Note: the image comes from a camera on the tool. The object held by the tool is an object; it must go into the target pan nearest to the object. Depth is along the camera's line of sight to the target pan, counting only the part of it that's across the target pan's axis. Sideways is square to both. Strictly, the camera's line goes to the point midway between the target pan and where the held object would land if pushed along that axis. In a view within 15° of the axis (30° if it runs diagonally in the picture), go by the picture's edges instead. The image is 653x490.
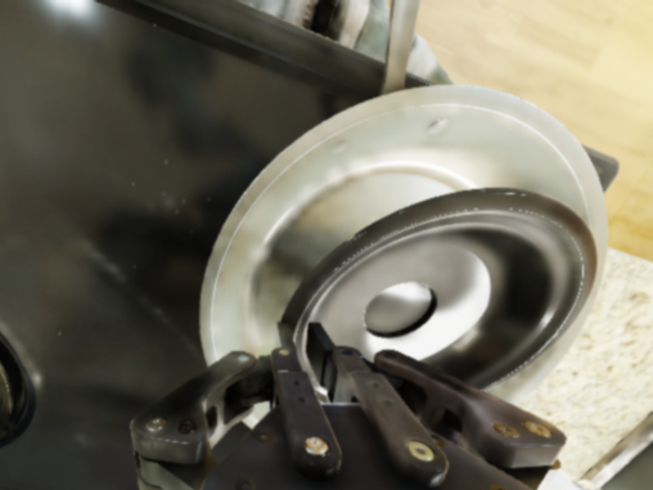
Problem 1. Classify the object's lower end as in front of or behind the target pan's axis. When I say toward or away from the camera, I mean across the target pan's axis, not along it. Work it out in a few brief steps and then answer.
Leading end at (395, 308), target pan at (397, 317)
Gap along the axis ≈ 16.9 mm
Pushed straight in, it lands at (384, 300)
Its miss has a component of 21.9 px toward the viewer
Scale that way ≈ 1.08 px/mm
Offset = 21.9 / 1.08 = 20.3 mm
Answer: in front
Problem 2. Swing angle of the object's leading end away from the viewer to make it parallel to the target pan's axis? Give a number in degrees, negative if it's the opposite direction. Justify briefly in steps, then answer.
If it were straight, the object would be seen about 38° from end-on
It's seen about 47° from end-on
Its back end leans 47 - 38 = 9° away from the viewer, so its leading end points toward the viewer
Answer: 9
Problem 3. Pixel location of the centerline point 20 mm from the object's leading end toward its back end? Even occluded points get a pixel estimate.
(410, 325)
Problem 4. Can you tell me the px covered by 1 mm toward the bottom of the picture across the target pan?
1.3
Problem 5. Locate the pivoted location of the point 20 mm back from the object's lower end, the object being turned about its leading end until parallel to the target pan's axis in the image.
(412, 319)
